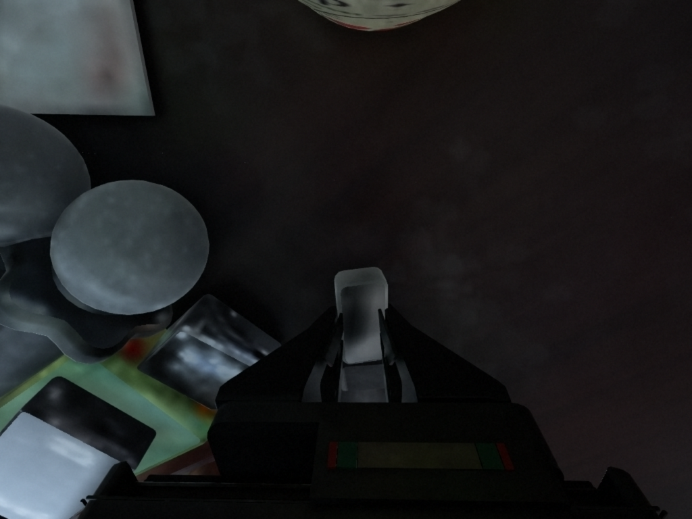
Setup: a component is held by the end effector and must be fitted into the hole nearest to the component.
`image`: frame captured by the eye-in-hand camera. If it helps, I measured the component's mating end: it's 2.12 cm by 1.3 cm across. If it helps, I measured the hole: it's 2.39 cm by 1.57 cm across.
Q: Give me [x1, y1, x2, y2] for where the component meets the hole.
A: [260, 200, 470, 410]
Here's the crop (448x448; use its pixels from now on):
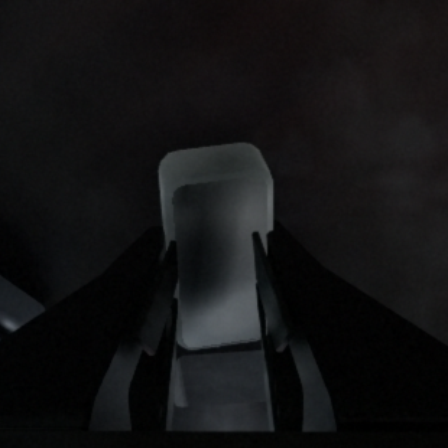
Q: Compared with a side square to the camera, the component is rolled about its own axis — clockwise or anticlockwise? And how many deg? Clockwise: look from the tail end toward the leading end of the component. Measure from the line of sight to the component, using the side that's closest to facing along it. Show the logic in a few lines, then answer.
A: Across its leading end, its midline runs from [177, 333] to [262, 322]
Square to the camera, that would run from [177, 329] to [263, 326]
So it's rolled about 8° anticlockwise
Answer: 8° anticlockwise
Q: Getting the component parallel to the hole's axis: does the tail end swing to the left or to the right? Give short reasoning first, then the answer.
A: Leading end at [220, 327]
30 mm back along its center line: [214, 212]
If it were straight, that would be at [204, 214]
The difference has a component of 10.8 px to the right
At about 4.93 px/mm, that's 10.8 / 4.93 = 2.2 mm
Its tail end leans asin(2.2 / 30) = 4° that way, so its leading end points to the left
Answer: left
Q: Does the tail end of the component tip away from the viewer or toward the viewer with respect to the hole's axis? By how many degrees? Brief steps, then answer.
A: If it were straight, the component would be seen about 48° from end-on
It's seen about 49° from end-on
Its tail end leans 49 - 48 = 1° away from the viewer, so its leading end points toward the viewer
Answer: 1° away
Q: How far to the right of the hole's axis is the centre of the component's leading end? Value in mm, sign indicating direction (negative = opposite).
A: 0.2
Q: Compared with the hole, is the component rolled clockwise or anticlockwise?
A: anticlockwise
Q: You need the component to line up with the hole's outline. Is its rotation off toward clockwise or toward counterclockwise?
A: It's off toward counterclockwise.
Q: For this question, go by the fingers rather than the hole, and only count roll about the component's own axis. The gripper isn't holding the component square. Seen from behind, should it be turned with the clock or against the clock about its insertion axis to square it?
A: It should be turned with the clock.
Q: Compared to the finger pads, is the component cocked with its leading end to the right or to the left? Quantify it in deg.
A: 1° right
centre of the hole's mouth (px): [226, 377]
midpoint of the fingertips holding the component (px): [219, 256]
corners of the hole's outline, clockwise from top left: [176, 356], [276, 349], [281, 400], [173, 407]
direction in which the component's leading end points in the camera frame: [0.06, 0.90, 0.43]
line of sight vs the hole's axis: 45°
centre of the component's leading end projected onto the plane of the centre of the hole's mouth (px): [227, 377]
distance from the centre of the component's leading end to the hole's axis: 0.2 mm
